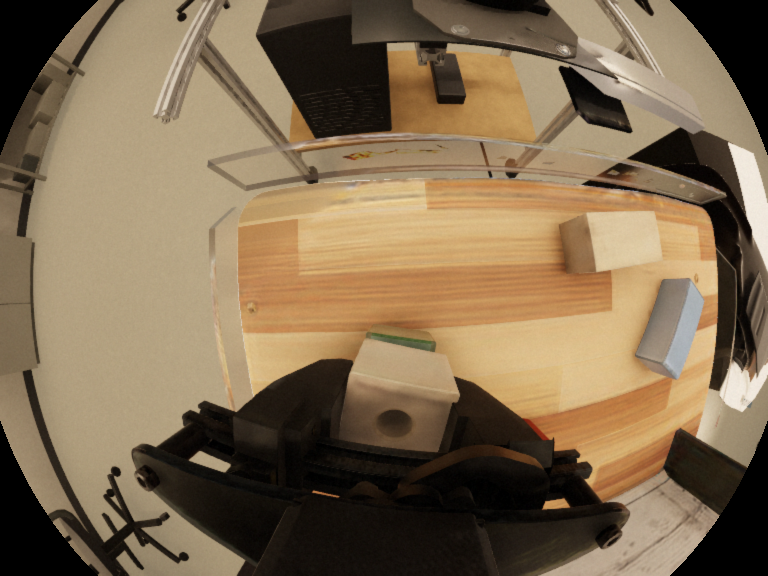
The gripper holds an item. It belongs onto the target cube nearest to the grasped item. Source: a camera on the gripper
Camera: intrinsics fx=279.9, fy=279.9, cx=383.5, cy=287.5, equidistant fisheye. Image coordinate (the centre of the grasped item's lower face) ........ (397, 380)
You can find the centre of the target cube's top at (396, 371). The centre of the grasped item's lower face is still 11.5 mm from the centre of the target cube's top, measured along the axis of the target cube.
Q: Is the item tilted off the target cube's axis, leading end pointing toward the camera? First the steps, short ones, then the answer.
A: Leading end at (397, 380)
20 mm back along its center line: (394, 410)
If it were straight, that would be at (396, 401)
The difference has a component of 9.2 px away from the camera
At about 2.9 px/mm, that's 9.2 / 2.9 = 3.2 mm
Its rear end leans asin(3.2 / 20) = 9° that way, so its leading end points toward the camera
Answer: Yes
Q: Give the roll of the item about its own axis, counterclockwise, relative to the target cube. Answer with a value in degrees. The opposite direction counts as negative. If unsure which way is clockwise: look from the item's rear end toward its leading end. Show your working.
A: Across its leading end, its midline runs from (357, 371) to (436, 388)
Matched to the target cube, that would run from (357, 374) to (437, 385)
So it's rolled about 4° clockwise
Answer: -4
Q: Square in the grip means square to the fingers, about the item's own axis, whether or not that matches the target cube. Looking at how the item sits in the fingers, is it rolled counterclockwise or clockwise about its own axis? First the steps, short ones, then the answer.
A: Across its leading end, its midline runs from (357, 371) to (436, 388)
Square in the fingers, that would run from (357, 374) to (437, 385)
So it's rolled about 5° clockwise
Answer: Clockwise
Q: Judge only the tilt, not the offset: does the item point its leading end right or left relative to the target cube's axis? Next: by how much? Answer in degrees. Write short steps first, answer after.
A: Leading end at (397, 380)
20 mm back along its center line: (394, 410)
If it were straight, that would be at (396, 401)
The difference has a component of 1.6 px left
At about 3.27 px/mm, that's 1.6 / 3.27 = 0.5 mm
Its rear end leans asin(0.5 / 20) = 1° that way, so its leading end points right
Answer: Right, 1°
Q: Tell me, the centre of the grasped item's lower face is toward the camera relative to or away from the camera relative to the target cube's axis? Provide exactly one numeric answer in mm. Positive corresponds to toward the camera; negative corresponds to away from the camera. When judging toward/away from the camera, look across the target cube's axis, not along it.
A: -0.1
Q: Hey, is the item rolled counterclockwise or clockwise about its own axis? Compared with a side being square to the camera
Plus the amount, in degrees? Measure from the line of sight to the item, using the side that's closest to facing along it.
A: Clockwise, 9°
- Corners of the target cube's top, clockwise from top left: (366, 331), (437, 341), (424, 407), (357, 398)
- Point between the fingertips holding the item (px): (394, 394)
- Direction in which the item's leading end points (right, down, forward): [0.08, -0.16, 0.98]
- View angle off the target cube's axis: 17°
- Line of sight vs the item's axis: 28°
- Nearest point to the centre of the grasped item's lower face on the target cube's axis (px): (396, 380)
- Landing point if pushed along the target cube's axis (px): (397, 371)
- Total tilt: 9°
